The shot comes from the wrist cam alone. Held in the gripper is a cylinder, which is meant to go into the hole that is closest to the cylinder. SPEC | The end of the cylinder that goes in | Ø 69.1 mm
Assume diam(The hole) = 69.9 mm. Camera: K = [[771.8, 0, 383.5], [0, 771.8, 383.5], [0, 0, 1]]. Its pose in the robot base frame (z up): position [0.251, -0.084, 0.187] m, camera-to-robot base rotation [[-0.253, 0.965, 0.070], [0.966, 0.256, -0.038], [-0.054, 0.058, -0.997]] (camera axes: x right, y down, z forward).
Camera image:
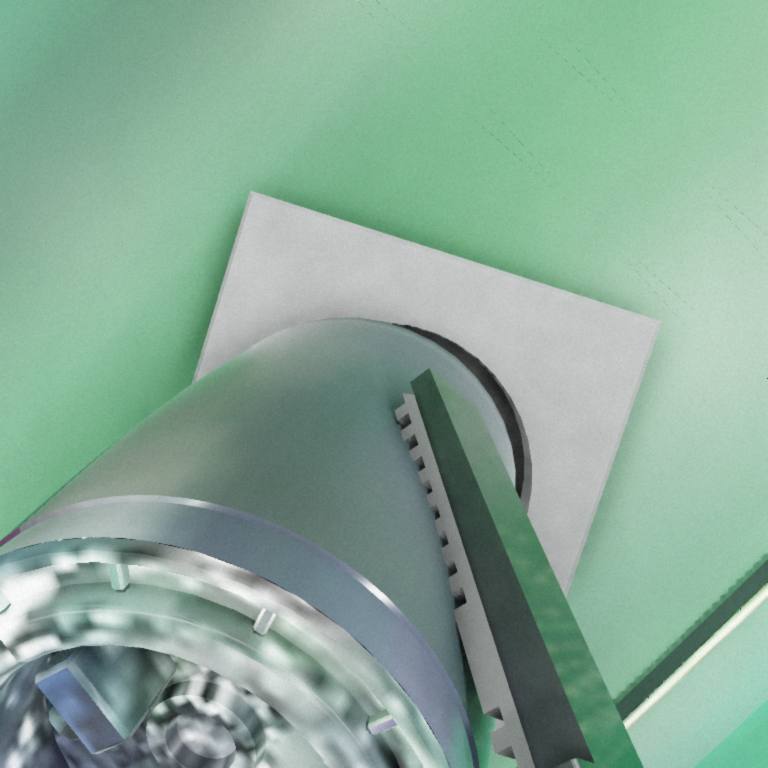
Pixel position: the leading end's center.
(354, 470)

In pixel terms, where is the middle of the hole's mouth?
(377, 475)

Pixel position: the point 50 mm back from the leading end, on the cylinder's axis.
(280, 601)

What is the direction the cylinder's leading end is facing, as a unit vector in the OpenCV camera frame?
[0.19, -0.30, 0.93]

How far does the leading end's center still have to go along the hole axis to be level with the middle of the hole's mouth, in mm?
Can't tell exactly when looking along the axis: about 5 to 24 mm. A side view would help.

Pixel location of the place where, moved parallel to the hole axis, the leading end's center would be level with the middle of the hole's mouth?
(358, 463)

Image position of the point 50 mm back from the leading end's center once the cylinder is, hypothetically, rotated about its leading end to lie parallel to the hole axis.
(323, 527)

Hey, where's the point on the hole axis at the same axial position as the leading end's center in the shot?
(375, 483)

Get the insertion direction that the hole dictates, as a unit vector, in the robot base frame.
[0.00, 0.00, -1.00]

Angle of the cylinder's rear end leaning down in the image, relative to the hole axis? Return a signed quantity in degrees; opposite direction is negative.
14

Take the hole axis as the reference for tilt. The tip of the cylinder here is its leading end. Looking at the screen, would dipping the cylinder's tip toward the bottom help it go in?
Yes

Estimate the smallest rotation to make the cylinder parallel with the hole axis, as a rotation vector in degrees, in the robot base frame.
[-4, -16, 0]

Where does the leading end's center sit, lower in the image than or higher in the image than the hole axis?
higher

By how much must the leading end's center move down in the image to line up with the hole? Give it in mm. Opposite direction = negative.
2.7

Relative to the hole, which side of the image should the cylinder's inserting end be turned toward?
Left

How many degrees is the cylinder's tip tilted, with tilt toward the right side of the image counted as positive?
8°

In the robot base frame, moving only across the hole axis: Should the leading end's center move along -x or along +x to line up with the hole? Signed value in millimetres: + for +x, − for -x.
1.4

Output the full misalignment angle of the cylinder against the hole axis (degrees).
17°
